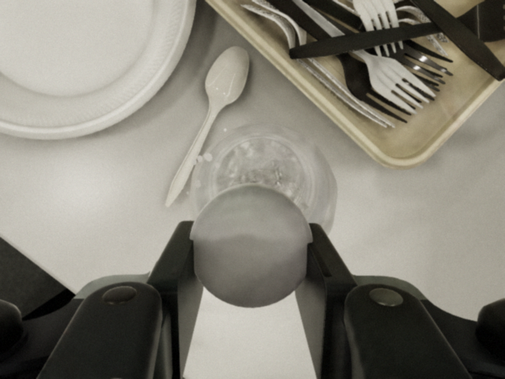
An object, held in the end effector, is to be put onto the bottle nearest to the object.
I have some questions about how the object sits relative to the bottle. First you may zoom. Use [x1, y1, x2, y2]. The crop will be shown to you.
[90, 120, 330, 360]
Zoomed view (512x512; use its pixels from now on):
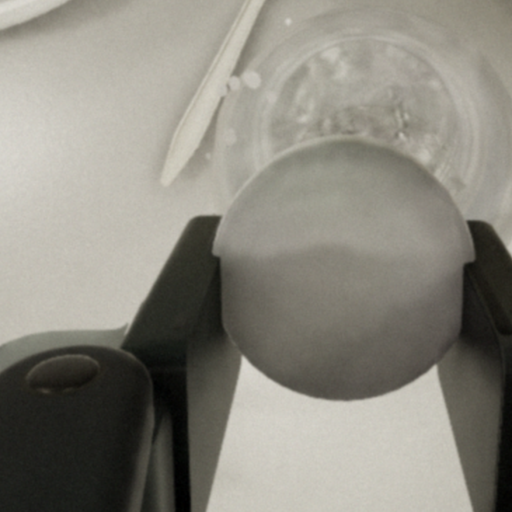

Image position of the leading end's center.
(344, 250)

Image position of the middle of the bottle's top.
(374, 204)

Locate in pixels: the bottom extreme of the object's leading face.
(344, 364)

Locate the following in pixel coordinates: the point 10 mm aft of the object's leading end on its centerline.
(343, 270)

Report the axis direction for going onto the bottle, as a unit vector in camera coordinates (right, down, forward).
[0.02, -0.09, 1.00]

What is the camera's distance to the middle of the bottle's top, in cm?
9.5 cm

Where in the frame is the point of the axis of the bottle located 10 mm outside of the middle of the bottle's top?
(375, 218)

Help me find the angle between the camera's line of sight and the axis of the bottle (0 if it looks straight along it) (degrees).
9.3°

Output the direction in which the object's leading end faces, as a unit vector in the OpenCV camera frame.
[0.00, -0.09, 1.00]

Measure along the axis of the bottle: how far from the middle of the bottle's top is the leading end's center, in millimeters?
Can't tell exactly from nearly end-on: about 0 to 4 mm. A side view would settle it.

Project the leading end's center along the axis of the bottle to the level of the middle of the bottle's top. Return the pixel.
(344, 247)

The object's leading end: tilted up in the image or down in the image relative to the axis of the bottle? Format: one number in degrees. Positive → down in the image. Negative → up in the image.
-0.2

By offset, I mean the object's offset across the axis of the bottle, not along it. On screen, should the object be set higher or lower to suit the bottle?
higher

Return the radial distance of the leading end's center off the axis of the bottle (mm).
6.8 mm
